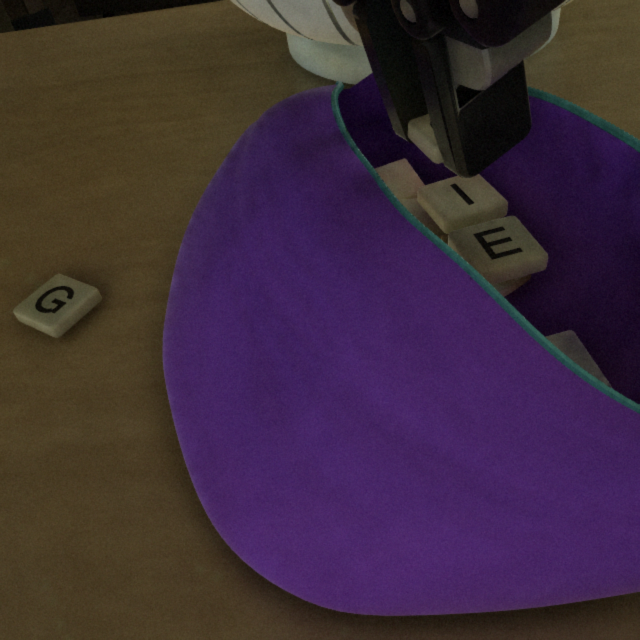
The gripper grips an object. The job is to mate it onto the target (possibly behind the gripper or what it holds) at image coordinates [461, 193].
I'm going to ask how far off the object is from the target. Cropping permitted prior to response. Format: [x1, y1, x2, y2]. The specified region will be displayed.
[330, 100, 530, 300]
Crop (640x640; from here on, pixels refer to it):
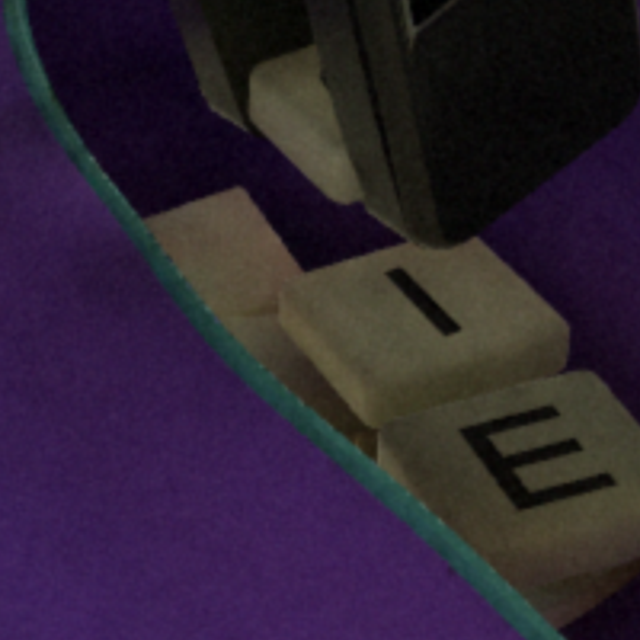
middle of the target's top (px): [421, 299]
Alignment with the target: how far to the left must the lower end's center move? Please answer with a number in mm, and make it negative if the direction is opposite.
-2.8
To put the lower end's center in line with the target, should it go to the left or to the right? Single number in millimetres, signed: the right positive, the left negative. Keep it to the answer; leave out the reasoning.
+2.8
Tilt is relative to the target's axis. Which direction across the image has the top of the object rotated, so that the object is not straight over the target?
Right
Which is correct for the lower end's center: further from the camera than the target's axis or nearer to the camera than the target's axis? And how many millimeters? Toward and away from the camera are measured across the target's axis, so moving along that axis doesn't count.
nearer, 4.8 mm
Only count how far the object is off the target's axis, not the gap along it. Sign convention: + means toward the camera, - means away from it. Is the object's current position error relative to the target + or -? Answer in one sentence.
The error is +.
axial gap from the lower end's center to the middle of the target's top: 19.1 mm
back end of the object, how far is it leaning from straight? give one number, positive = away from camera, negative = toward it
+2°
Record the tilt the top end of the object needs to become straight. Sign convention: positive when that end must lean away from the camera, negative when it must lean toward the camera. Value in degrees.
-2°
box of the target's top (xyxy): [272, 217, 579, 390]
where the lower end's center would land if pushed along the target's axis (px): [387, 332]
